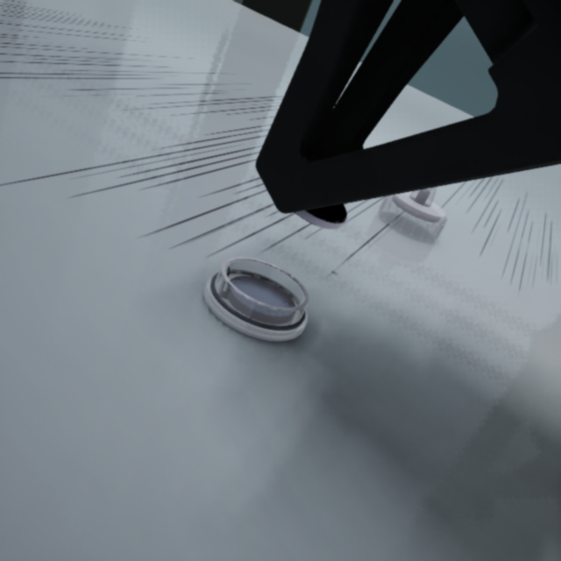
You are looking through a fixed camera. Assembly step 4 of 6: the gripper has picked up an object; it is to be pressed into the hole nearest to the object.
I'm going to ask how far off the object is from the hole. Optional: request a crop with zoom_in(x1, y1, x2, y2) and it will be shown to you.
zoom_in(150, 120, 380, 350)
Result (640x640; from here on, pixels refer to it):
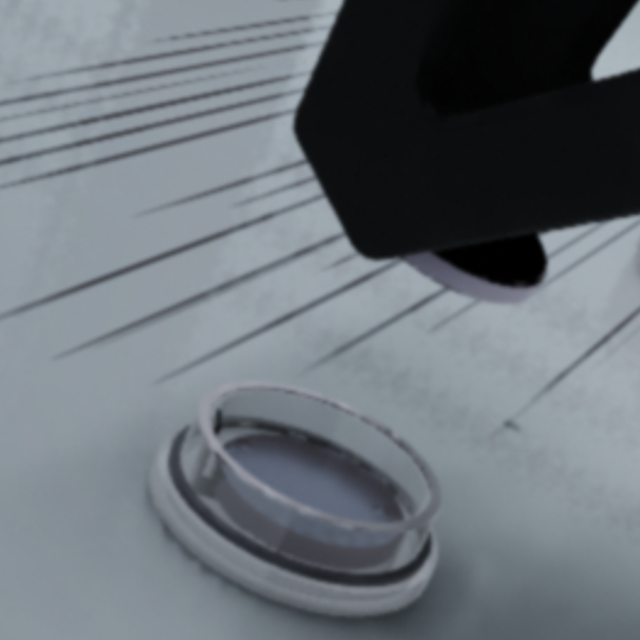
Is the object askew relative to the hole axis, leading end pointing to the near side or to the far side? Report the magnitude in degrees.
Far side, 6°
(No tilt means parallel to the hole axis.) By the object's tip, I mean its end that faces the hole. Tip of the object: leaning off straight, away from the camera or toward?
Away
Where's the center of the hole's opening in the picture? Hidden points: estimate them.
[321, 452]
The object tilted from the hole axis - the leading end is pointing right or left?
Left
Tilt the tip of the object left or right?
Right
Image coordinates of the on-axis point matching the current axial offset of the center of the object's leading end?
[420, 226]
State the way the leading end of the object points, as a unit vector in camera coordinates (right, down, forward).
[-0.50, 0.70, 0.51]
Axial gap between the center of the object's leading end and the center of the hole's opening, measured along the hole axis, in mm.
25 mm
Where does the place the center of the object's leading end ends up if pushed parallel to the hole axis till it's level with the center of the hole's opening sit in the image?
[338, 462]
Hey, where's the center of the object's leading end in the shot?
[438, 237]
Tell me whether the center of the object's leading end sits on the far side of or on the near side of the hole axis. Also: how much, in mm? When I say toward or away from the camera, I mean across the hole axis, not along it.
Near side, 1 mm
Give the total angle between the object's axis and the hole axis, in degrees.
11°
